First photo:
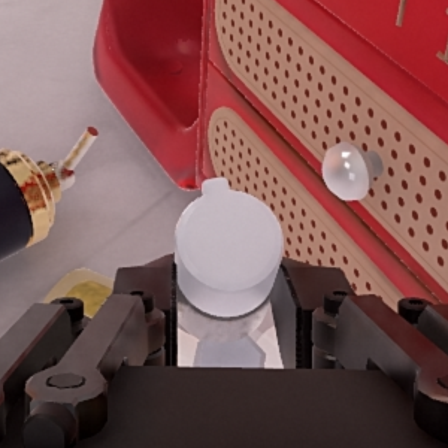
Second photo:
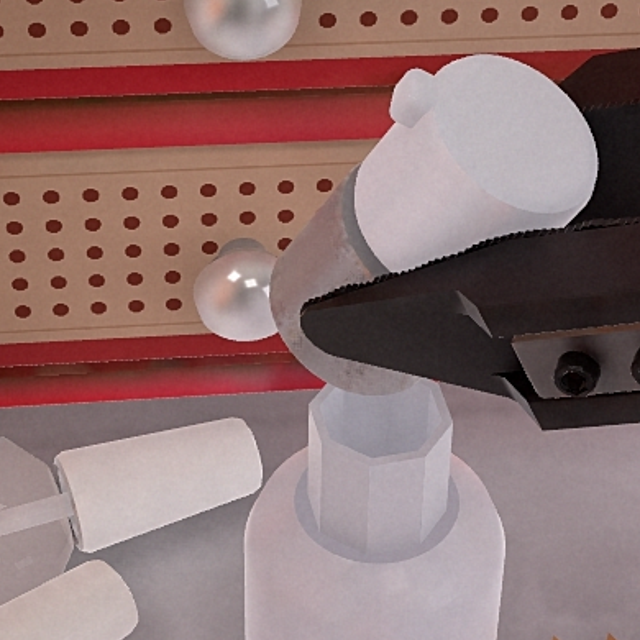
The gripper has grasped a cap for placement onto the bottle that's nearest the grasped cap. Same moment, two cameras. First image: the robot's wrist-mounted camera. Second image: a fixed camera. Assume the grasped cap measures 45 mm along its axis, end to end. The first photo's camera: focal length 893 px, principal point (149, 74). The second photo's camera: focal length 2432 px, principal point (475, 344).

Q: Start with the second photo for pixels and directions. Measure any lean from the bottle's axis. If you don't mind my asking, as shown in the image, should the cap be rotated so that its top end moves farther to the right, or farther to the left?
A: Its top end should move 26° farther to the left.
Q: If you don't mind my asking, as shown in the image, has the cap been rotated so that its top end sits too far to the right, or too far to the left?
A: Its top end sits 26° too far to the right.
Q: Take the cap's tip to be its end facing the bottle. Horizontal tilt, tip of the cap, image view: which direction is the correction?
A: Right
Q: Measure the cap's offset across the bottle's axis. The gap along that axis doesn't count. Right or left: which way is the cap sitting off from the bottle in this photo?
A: left
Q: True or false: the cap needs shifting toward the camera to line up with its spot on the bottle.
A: False
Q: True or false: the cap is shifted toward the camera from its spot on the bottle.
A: True
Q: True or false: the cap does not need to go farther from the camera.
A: False
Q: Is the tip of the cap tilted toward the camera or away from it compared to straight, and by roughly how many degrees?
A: Away from the camera, 11°
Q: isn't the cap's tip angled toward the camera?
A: no
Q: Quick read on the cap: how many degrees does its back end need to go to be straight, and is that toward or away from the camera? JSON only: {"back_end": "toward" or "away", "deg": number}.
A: {"back_end": "away", "deg": 11}
